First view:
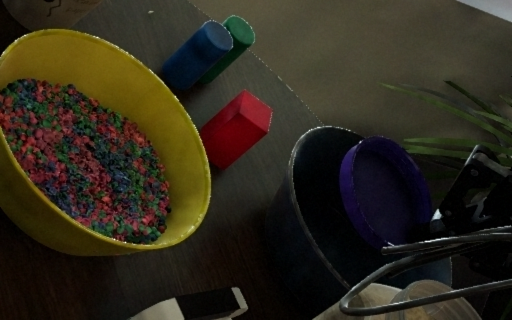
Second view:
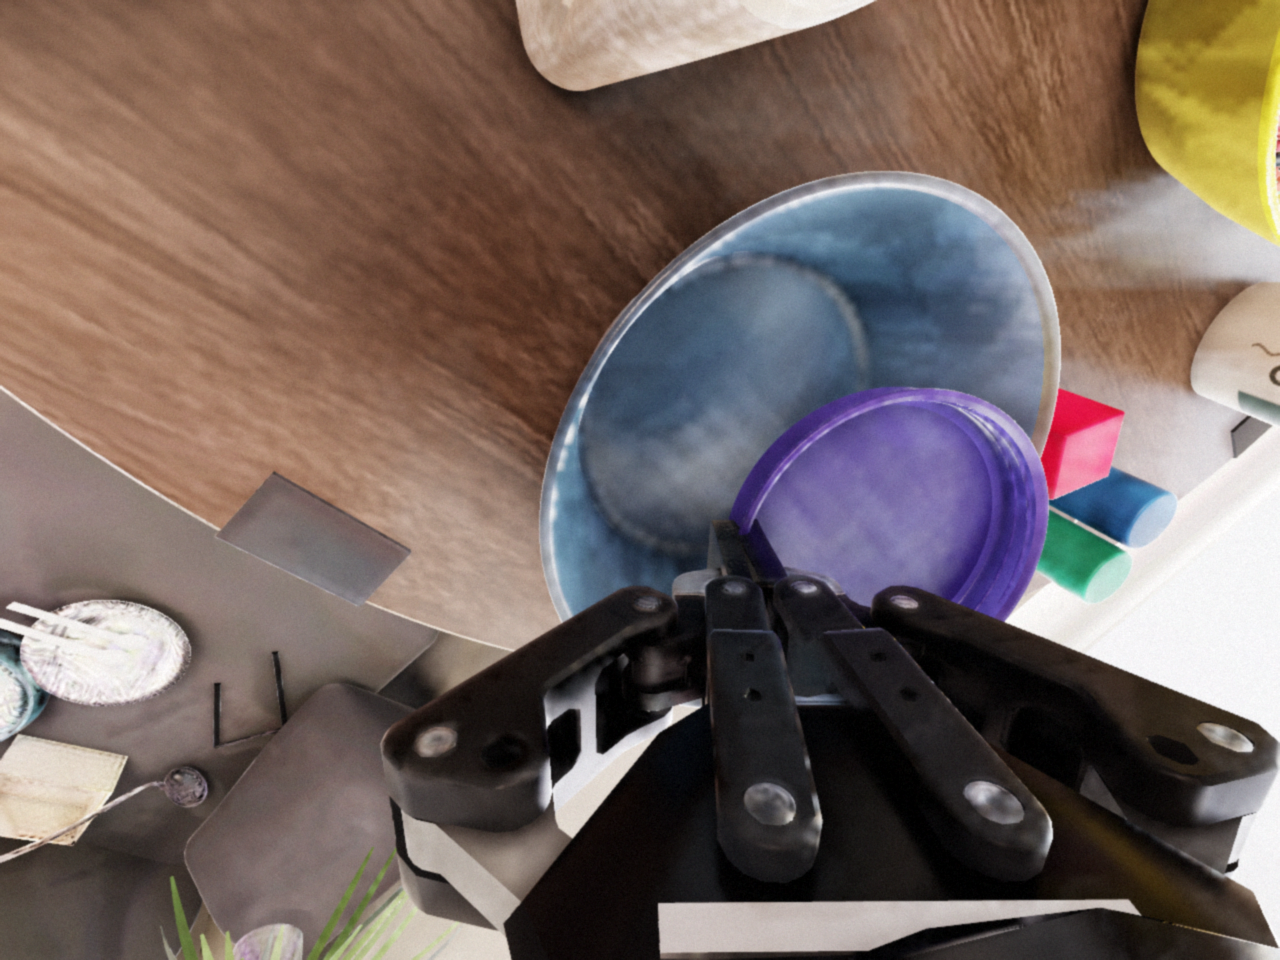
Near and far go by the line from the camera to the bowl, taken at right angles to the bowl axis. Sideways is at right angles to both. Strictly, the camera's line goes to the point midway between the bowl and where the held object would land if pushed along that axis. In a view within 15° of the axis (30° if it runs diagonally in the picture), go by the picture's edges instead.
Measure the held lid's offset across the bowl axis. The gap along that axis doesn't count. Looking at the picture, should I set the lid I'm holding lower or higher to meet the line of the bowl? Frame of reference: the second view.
higher
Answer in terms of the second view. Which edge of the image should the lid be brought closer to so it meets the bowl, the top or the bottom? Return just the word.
top
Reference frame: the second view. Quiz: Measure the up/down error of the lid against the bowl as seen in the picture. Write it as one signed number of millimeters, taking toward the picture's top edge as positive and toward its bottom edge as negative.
-1.6 mm
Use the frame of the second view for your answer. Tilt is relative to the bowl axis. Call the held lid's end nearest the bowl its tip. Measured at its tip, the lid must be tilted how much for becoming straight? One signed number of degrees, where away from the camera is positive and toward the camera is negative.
-12°
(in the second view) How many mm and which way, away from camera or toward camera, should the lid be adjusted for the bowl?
12.6 mm toward the camera.
